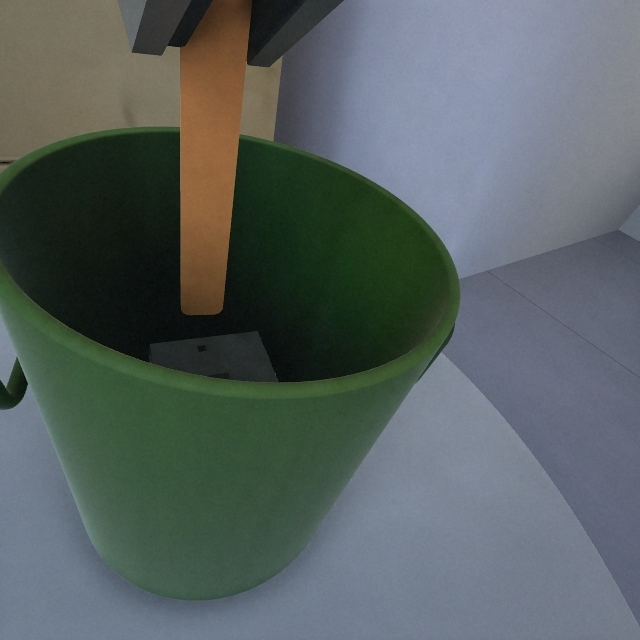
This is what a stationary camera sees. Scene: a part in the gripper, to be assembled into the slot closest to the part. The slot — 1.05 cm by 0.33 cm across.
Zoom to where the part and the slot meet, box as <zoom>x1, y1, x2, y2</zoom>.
<zoom>100, 130, 390, 420</zoom>
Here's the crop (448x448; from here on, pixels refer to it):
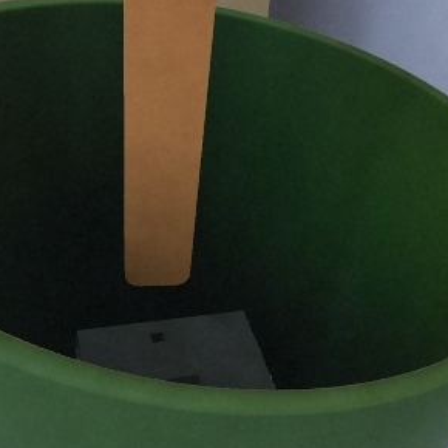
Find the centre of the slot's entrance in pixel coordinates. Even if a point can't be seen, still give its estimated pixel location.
(171, 386)
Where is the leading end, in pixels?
(157, 281)
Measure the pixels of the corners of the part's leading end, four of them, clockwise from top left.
(125, 277), (186, 275), (188, 284), (126, 286)
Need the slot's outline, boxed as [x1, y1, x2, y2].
[139, 374, 202, 398]
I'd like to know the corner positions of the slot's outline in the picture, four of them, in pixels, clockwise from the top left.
(139, 383), (198, 374), (202, 388), (142, 398)
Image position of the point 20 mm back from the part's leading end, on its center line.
(162, 169)
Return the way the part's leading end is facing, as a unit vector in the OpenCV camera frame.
[-0.23, 0.71, 0.66]
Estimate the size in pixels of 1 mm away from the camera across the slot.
4.5
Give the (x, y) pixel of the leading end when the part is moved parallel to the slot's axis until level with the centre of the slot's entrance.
(149, 383)
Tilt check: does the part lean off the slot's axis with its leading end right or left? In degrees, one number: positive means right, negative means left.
1
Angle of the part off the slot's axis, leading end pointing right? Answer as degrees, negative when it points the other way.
1
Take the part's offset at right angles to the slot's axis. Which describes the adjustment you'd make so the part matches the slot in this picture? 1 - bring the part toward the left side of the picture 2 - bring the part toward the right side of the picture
2
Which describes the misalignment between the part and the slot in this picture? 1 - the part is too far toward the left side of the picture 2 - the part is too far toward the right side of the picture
1
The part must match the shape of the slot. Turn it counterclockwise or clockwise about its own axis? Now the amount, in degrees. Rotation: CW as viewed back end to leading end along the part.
7 deg counterclockwise
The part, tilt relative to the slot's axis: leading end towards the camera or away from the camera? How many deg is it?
1 deg away
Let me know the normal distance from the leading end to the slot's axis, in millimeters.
4
